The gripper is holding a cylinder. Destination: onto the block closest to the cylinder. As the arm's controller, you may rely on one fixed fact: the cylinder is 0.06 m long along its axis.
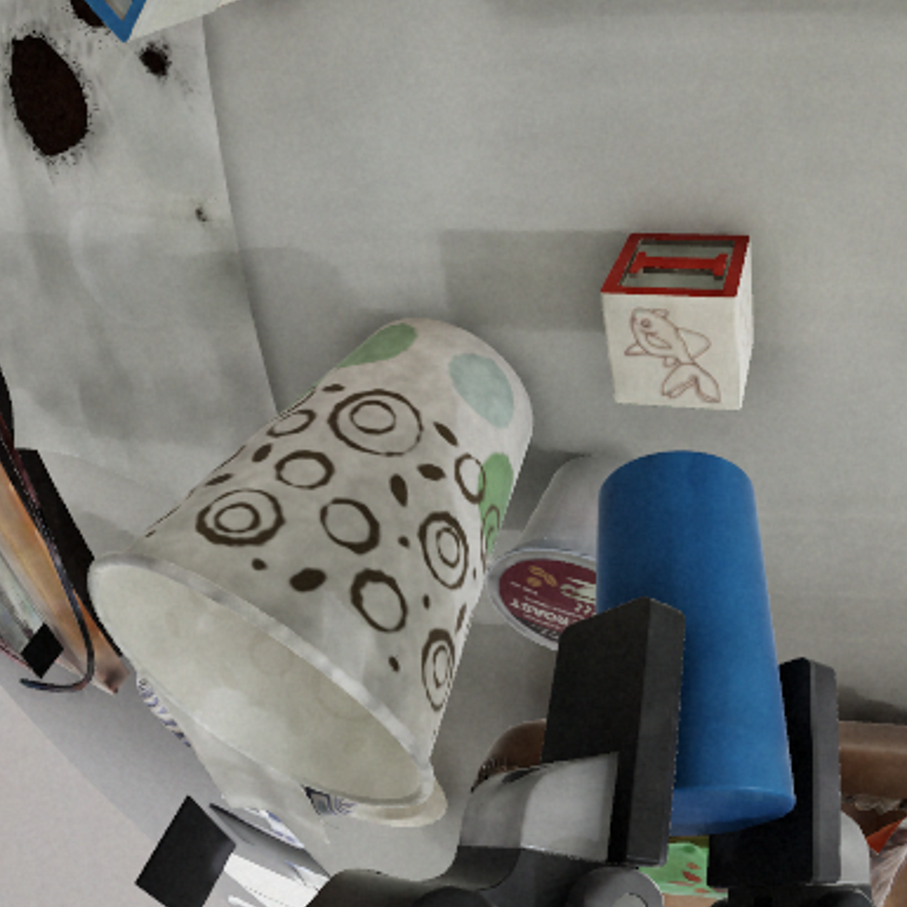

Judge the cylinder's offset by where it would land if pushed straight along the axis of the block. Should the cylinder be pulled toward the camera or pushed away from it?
pulled

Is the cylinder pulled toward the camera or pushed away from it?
pushed

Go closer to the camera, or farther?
Closer.

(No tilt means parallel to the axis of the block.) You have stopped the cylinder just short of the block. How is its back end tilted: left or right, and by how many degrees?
Right, 14°

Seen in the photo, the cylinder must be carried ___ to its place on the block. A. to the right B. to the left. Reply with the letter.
B

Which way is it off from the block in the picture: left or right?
Right

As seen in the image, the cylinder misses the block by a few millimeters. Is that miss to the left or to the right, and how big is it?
To the right, 9 mm

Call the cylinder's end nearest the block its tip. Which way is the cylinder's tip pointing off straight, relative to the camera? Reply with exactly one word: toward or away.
toward

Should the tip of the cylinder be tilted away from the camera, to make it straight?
Yes
